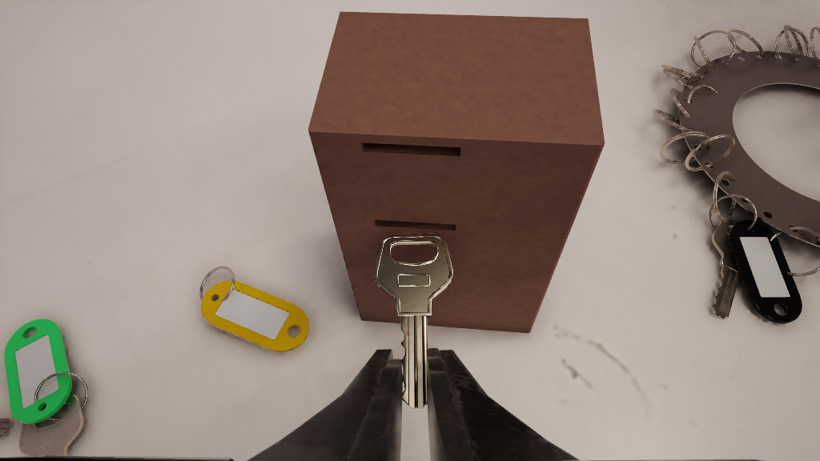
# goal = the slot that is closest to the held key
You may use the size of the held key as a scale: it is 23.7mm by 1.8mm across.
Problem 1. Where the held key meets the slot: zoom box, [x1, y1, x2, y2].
[210, 140, 510, 440]
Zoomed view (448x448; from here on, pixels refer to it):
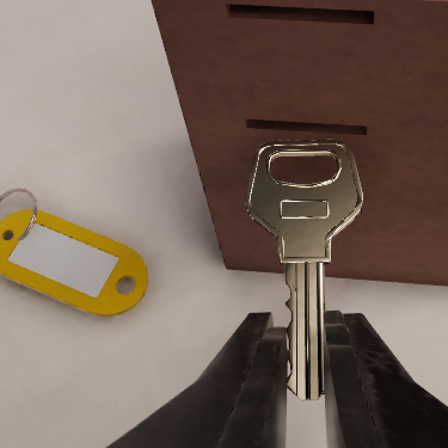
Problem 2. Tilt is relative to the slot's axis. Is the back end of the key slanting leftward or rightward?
It slants rightward.
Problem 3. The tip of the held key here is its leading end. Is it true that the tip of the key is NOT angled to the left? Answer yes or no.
no
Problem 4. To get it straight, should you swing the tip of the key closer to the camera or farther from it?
farther
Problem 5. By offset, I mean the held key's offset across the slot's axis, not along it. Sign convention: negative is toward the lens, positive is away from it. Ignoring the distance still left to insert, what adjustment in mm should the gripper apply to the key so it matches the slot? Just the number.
-1.7
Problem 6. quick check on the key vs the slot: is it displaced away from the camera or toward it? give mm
away from the camera, 1.7 mm
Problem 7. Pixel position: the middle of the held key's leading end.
(303, 141)
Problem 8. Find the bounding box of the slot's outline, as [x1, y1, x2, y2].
[244, 118, 367, 135]
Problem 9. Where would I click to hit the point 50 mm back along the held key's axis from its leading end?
(305, 394)
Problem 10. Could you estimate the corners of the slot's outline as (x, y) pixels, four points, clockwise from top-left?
(244, 118), (367, 126), (366, 135), (246, 127)
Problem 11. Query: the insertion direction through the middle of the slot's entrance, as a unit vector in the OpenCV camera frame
[0.10, -0.84, 0.54]
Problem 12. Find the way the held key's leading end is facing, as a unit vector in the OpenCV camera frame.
[-0.01, -0.92, 0.39]
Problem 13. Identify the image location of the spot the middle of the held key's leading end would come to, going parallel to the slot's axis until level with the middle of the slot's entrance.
(304, 131)
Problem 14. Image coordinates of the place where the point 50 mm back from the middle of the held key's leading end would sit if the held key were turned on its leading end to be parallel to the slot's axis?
(276, 383)
